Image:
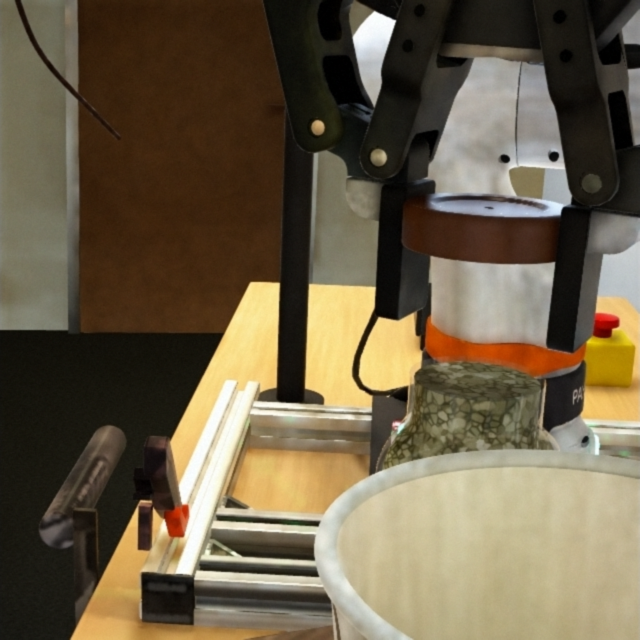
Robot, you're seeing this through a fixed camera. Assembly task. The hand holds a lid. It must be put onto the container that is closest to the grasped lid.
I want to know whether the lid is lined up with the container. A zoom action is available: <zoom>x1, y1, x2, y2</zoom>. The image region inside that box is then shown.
<zoom>300, 140, 580, 420</zoom>
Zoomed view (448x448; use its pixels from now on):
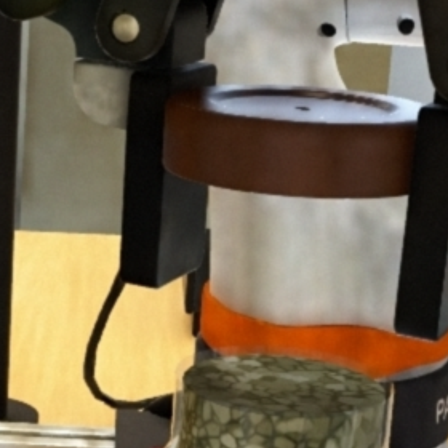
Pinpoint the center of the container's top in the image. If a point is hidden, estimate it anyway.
[283, 376]
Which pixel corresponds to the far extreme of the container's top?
[286, 345]
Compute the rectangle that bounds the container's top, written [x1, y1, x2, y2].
[175, 345, 394, 412]
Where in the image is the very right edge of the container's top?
[394, 386]
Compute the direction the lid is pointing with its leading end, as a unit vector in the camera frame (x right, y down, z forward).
[-0.04, 0.97, 0.24]
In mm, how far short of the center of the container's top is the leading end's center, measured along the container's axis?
34.7 mm
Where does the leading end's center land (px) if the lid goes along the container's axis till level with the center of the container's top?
[281, 372]
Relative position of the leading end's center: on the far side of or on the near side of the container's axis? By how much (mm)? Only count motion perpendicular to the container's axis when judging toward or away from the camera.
Far side, 2.2 mm
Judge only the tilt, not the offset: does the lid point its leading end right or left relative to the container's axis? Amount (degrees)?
0°
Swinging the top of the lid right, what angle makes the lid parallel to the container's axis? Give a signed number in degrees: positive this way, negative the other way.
0
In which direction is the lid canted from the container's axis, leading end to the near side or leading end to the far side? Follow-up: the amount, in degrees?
Near side, 1°
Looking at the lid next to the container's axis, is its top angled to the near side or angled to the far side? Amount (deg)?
Far side, 1°
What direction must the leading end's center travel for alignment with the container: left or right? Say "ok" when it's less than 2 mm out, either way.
ok
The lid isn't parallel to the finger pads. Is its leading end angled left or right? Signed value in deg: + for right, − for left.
1
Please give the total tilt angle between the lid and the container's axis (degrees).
1°
